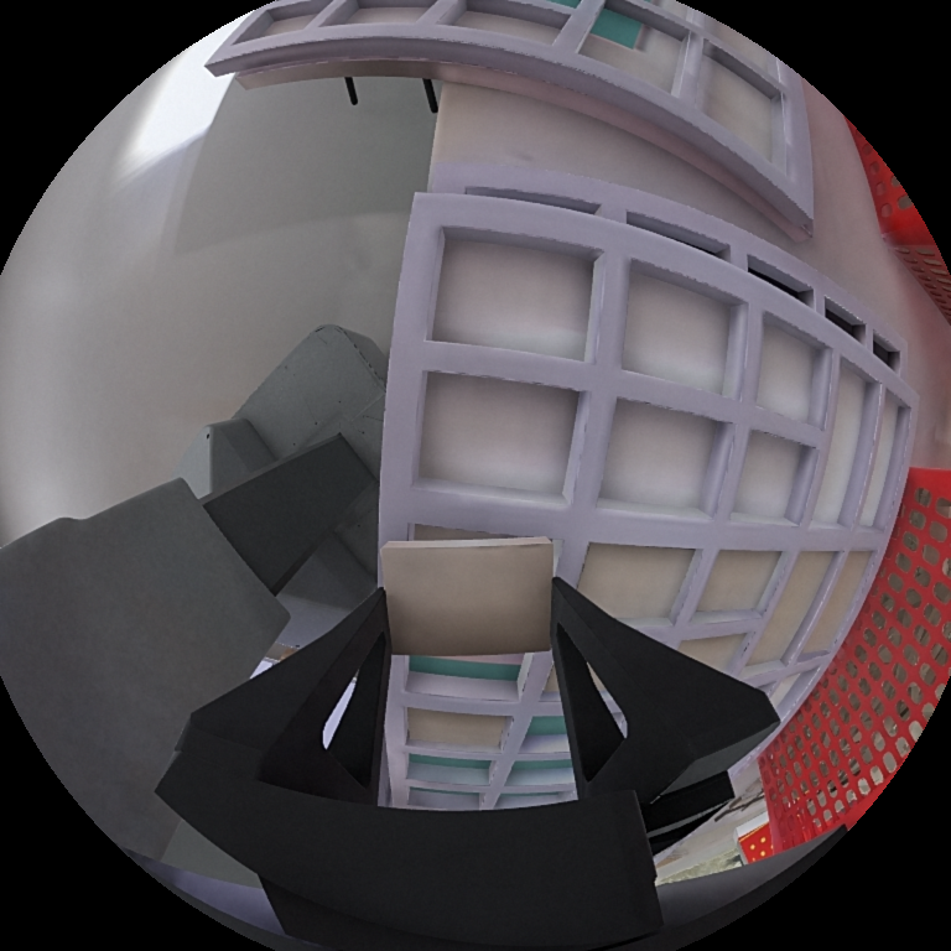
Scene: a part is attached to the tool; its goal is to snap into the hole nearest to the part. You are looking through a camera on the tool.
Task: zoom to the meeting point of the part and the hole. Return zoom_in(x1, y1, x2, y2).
zoom_in(370, 390, 660, 680)
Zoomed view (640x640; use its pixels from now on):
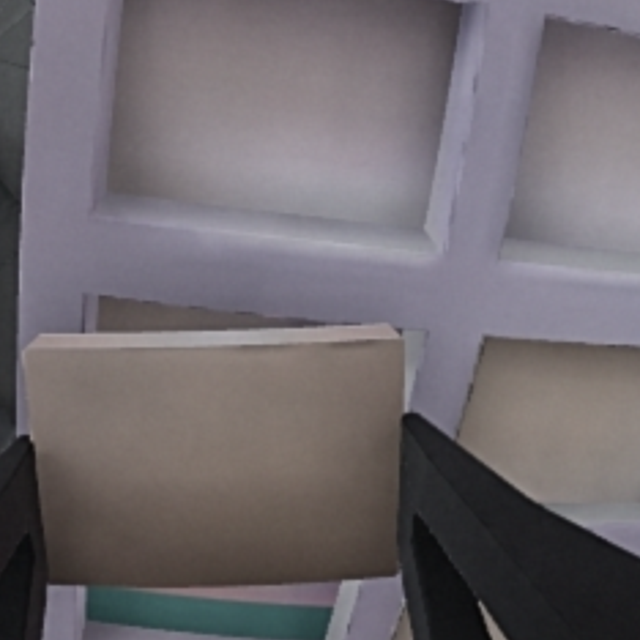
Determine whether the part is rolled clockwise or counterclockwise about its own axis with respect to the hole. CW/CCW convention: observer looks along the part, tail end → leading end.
Counterclockwise
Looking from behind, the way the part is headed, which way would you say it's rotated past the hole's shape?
Counterclockwise.
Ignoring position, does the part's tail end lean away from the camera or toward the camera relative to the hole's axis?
Toward
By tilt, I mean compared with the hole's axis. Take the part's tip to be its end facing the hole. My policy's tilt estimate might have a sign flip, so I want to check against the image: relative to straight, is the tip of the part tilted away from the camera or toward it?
The tip is tilted away from the camera.
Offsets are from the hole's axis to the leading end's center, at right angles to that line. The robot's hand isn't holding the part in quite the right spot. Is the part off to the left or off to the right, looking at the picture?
It's off to the left.
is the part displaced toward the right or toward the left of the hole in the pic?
toward the left
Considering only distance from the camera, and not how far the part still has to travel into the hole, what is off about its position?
It is too close to the camera
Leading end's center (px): (218, 449)
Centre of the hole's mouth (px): (243, 422)
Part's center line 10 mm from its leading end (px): (217, 475)
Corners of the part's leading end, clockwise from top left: (38, 333), (390, 322), (386, 547), (59, 555)
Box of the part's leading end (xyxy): [38, 322, 390, 555]
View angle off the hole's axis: 32°
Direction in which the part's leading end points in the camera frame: [-0.01, -0.04, 1.00]
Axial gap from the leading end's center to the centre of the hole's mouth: 16 mm
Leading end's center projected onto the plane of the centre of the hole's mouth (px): (220, 398)
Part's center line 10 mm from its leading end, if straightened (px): (216, 489)
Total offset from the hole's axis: 6 mm
